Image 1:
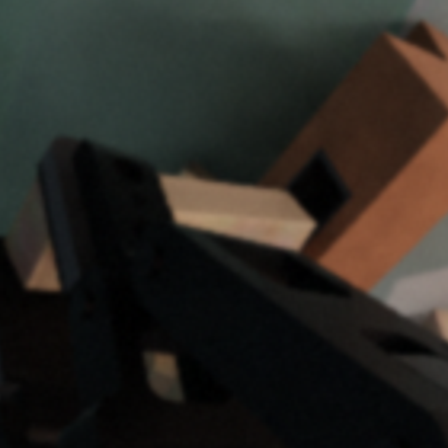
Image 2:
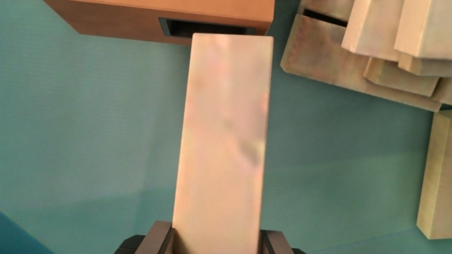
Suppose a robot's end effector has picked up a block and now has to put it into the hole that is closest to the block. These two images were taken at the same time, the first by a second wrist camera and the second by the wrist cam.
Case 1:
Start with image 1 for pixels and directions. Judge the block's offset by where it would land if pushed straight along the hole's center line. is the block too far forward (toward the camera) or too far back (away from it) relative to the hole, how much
too far back, 2.8 mm
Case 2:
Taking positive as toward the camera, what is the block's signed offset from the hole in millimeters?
-2.8 mm
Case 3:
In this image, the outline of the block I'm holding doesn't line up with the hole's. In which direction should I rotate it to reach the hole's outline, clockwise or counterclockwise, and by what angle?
Clockwise, 9°.
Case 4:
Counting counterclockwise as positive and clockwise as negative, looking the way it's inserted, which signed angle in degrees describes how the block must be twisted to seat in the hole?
-9°
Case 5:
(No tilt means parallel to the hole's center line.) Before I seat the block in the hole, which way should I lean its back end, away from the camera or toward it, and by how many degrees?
Away from the camera, by 4 degrees.
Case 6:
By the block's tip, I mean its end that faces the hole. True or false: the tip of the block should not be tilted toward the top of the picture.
True
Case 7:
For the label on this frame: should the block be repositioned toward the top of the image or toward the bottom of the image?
Top
